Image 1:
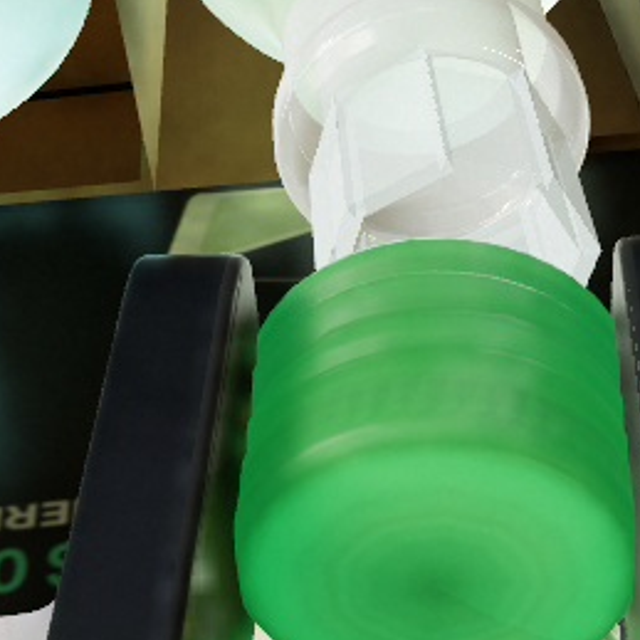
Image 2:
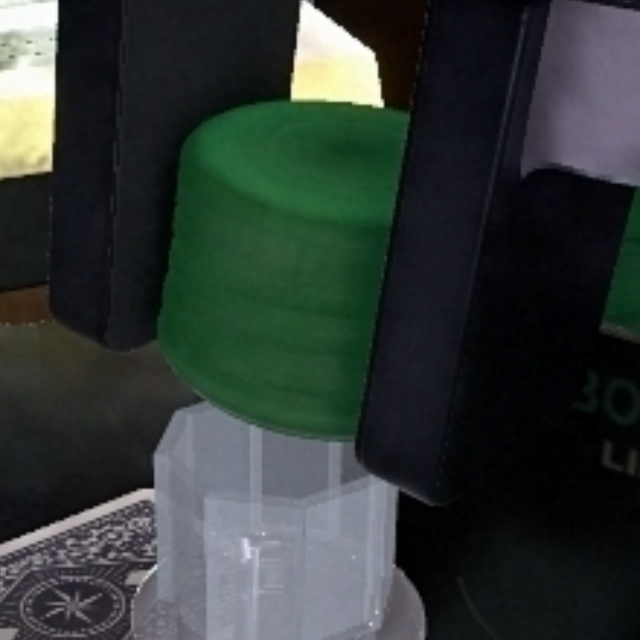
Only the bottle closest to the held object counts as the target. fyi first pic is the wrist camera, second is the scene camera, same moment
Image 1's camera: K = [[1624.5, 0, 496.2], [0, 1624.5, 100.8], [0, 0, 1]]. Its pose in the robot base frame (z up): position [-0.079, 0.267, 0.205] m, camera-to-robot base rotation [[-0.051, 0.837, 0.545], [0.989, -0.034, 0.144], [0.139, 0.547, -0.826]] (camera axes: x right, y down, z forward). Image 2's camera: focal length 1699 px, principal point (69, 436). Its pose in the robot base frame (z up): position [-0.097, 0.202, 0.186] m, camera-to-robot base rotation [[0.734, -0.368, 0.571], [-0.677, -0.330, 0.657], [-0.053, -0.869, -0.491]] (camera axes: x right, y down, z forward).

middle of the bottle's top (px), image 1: (458, 272)
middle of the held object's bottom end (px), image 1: (440, 362)
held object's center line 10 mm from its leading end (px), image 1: (439, 476)
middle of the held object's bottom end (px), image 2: (315, 366)
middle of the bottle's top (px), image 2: (278, 444)
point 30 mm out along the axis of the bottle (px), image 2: (281, 86)
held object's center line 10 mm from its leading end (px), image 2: (334, 252)
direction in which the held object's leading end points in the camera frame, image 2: [-0.06, 0.84, 0.53]
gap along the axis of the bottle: 7.0 mm
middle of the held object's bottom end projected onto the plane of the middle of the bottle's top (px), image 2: (314, 443)
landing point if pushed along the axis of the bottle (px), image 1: (429, 295)
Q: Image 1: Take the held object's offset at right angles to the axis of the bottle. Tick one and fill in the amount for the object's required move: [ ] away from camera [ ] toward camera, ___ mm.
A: Toward camera, 1.7 mm
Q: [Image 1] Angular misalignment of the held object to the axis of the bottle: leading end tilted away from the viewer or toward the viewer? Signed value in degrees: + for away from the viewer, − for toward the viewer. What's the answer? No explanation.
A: -2
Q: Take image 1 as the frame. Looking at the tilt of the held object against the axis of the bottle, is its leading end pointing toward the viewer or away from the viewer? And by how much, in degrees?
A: toward, 2 degrees
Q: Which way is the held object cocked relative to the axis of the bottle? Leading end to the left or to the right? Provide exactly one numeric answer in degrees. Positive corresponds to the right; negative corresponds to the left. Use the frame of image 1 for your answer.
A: +7
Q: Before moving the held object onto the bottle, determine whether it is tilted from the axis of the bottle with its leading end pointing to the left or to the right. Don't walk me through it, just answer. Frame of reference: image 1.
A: right
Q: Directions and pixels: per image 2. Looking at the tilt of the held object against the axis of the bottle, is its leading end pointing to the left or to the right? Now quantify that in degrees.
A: left, 7 degrees
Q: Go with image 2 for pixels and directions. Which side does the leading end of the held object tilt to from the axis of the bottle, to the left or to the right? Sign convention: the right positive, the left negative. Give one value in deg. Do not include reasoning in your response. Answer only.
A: -7
